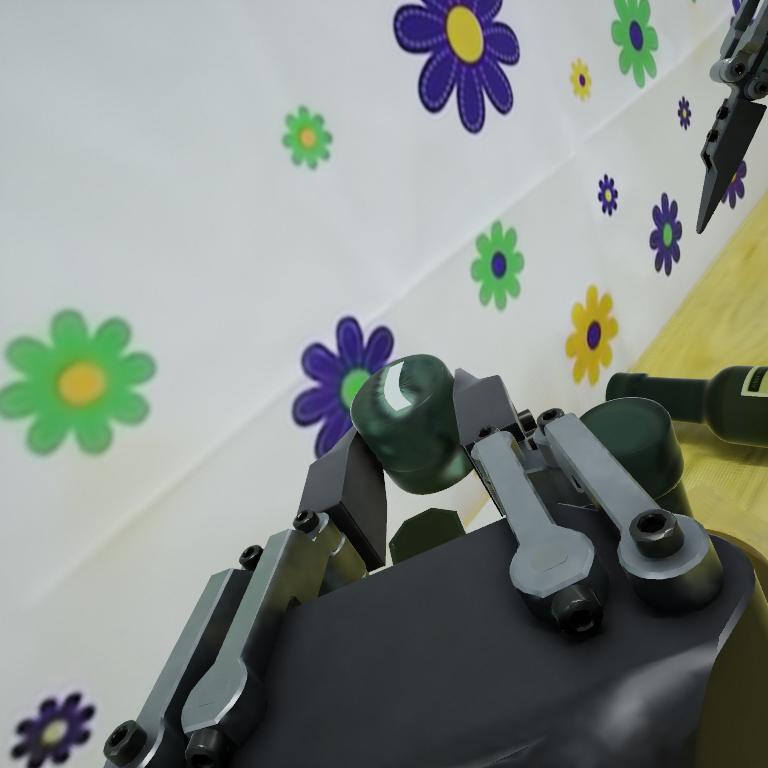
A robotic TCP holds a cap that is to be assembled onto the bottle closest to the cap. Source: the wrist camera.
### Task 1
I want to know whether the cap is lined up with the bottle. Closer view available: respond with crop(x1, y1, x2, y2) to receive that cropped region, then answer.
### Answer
crop(290, 300, 650, 660)
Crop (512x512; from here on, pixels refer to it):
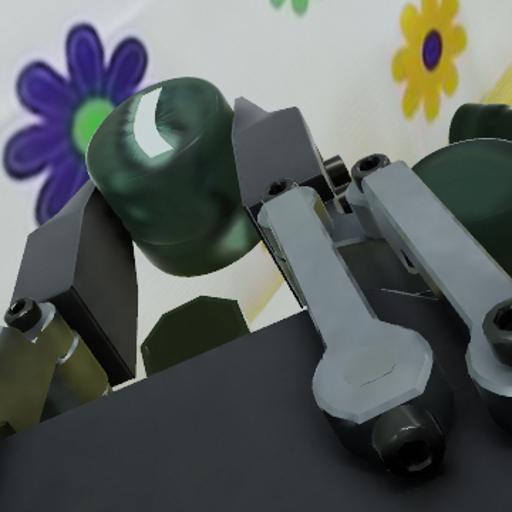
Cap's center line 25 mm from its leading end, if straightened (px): (164, 127)
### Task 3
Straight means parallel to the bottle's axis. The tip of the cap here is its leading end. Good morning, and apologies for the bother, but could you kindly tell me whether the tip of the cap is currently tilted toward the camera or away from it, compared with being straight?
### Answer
Away
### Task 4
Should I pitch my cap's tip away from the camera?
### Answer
No.
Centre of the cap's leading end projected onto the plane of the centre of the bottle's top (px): (254, 300)
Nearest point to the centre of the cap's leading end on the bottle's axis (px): (147, 260)
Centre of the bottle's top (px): (192, 337)
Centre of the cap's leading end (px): (213, 222)
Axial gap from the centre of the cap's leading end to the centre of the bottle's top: 23 mm
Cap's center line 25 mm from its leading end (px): (158, 137)
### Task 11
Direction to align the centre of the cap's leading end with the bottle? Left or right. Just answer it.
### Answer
Left
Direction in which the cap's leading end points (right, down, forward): [0.48, 0.72, 0.50]
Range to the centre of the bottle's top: 19.8 cm
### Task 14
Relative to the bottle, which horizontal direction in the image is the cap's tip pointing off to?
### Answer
Right
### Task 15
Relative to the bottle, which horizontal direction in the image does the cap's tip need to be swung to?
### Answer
Left
